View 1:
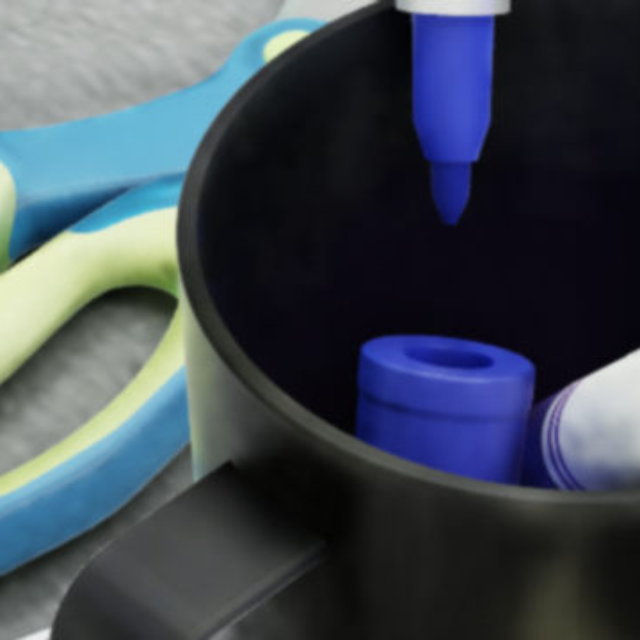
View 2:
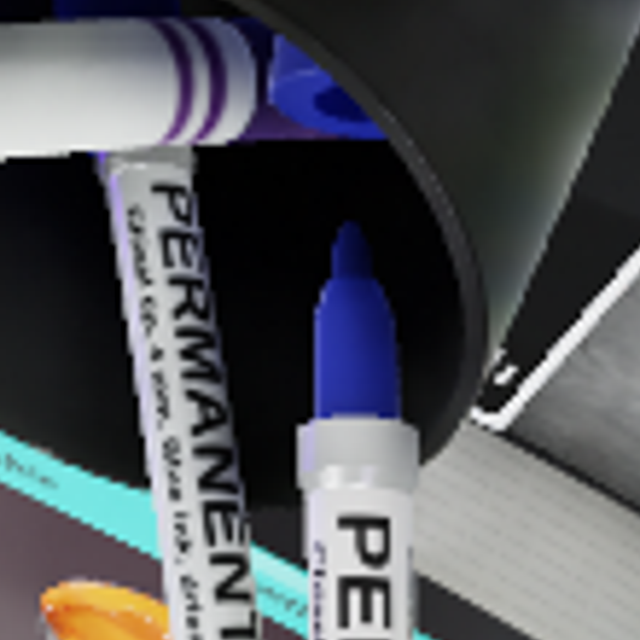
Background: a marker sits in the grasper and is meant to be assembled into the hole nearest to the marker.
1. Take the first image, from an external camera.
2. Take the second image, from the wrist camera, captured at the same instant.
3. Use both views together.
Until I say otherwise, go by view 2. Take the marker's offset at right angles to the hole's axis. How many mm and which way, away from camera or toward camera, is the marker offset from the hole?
2.4 mm toward the camera.
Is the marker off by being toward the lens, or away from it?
Toward the lens, 2.4 mm.
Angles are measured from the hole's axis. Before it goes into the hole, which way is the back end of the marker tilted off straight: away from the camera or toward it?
The back end is tilted 1.9° toward the camera.
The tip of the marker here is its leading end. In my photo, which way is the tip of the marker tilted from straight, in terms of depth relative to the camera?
Away from the camera
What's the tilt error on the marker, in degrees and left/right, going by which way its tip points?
5.6° left
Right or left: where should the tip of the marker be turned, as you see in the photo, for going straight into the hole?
right
